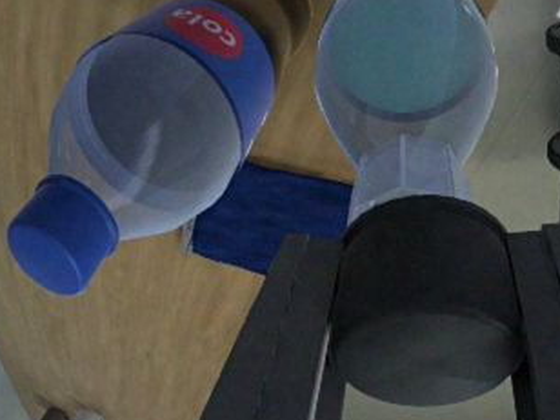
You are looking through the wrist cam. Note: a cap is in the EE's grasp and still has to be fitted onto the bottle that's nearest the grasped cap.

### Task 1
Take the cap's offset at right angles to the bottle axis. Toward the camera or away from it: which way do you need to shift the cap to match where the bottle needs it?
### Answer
Away
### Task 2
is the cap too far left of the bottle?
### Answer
no
